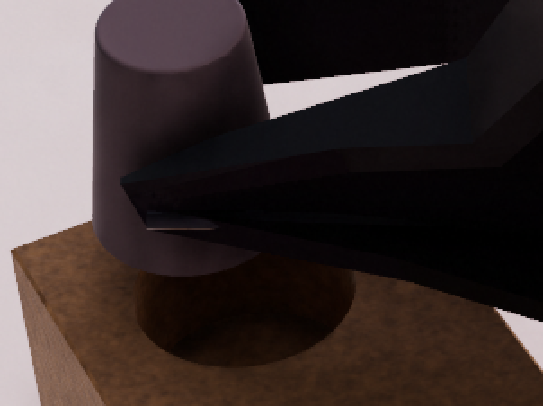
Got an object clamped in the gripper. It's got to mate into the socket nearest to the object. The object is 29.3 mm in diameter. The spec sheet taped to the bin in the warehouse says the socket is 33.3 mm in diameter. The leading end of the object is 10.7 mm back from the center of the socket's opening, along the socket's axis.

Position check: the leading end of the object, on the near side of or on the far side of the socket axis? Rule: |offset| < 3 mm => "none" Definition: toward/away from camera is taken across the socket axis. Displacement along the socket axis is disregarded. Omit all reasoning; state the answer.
Far side
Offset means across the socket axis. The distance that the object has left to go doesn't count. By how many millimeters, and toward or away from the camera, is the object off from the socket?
7.3 mm away from the camera.
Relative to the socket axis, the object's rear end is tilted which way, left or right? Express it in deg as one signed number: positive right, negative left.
1
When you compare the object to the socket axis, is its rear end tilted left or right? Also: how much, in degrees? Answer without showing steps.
Right, 1°
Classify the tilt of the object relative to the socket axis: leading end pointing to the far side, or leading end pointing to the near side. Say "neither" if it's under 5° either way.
neither
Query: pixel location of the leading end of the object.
(190, 209)
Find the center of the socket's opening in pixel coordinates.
(243, 289)
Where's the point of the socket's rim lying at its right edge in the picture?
(355, 274)
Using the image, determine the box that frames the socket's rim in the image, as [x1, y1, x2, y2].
[132, 214, 355, 367]
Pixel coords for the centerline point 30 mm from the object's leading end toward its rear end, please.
(173, 50)
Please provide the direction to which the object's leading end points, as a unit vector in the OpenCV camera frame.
[0.08, 0.71, 0.69]
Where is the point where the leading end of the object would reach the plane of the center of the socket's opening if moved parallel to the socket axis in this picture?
(198, 262)
